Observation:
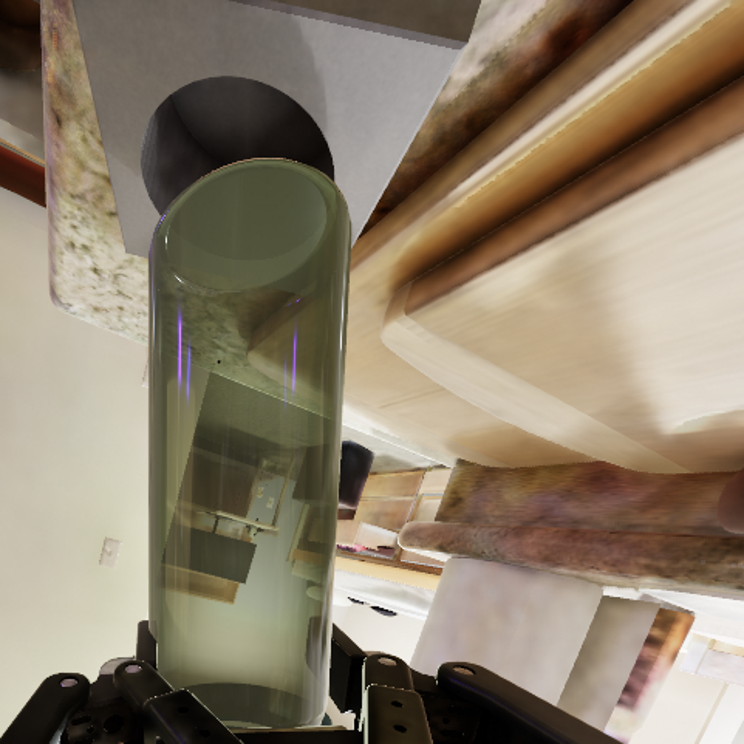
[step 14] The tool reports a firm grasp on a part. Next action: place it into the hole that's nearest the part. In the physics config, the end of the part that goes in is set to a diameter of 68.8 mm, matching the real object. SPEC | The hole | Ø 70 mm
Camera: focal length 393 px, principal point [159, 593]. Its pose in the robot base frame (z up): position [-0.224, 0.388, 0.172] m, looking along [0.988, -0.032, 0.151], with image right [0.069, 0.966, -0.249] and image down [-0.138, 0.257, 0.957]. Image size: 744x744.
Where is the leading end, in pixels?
[245, 239]

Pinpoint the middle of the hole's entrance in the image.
[233, 189]

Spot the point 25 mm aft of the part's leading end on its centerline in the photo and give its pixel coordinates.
[243, 315]

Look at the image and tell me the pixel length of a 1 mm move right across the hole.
2.8

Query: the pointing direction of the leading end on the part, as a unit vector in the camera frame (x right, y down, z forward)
[0.00, -0.99, -0.11]

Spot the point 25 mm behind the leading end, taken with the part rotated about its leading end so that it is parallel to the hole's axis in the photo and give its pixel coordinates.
[225, 314]

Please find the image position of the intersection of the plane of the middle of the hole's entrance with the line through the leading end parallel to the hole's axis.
[260, 178]

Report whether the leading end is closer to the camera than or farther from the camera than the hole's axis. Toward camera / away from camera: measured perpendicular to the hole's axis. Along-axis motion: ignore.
Closer

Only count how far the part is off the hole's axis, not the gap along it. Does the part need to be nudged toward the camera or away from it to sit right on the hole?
Away from it

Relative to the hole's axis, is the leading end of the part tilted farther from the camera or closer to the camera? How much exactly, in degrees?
3 deg farther

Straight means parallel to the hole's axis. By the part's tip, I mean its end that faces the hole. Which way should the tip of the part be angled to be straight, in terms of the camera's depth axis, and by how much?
Toward the camera, 3°

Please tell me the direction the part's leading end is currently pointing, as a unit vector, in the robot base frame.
[0.03, -0.25, -0.97]

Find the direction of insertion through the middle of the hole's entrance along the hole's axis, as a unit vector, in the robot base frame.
[0.00, 0.00, -1.00]

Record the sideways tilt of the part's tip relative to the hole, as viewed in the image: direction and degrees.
Left, 14°

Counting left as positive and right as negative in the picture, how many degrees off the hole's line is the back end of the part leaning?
-14°
